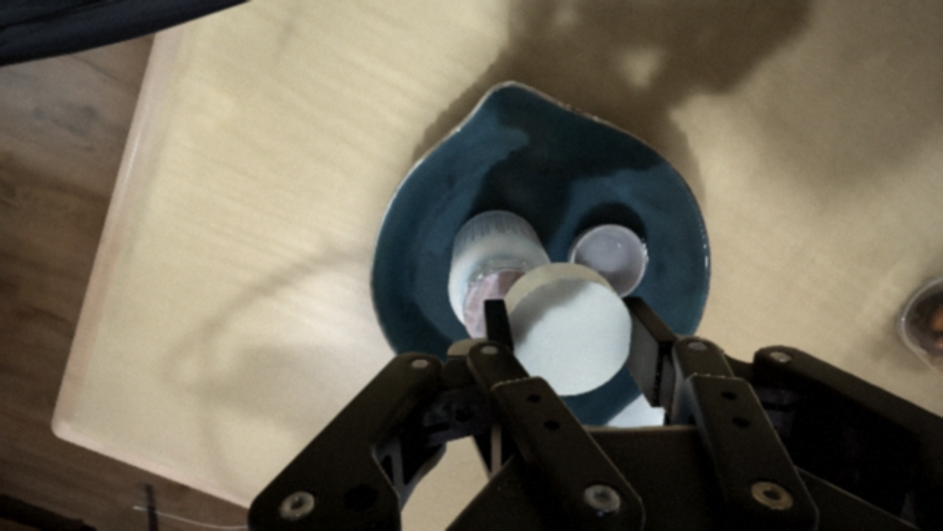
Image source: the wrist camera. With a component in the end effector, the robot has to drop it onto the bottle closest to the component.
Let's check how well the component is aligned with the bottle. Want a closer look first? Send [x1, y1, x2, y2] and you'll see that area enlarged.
[340, 140, 630, 430]
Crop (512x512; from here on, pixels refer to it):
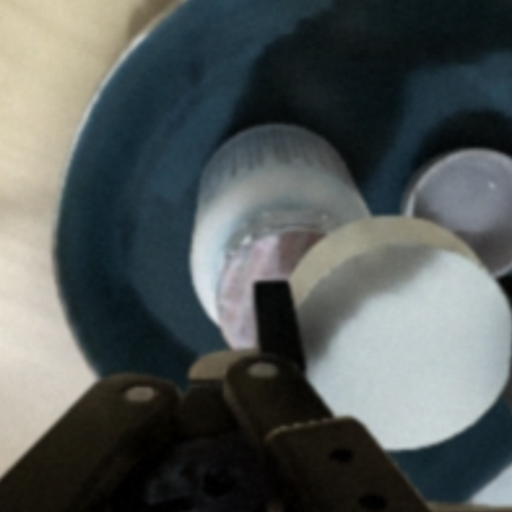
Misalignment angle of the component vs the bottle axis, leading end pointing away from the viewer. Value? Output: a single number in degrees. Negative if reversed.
+1
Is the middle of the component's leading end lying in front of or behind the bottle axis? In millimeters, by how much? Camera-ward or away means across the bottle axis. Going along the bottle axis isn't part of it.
in front, 1 mm
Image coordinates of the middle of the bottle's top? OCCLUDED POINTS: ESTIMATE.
(294,303)
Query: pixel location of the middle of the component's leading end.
(386,315)
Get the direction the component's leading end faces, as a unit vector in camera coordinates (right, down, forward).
[0.00, -0.30, 0.95]
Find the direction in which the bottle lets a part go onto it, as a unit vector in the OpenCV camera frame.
[0.00, -0.32, 0.95]
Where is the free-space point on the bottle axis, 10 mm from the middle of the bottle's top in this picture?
(297,322)
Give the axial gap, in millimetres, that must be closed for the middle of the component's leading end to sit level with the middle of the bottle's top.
19 mm
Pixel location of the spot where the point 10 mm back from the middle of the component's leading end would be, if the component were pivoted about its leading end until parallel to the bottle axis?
(394,337)
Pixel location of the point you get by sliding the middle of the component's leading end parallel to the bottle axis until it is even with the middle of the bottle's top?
(371,280)
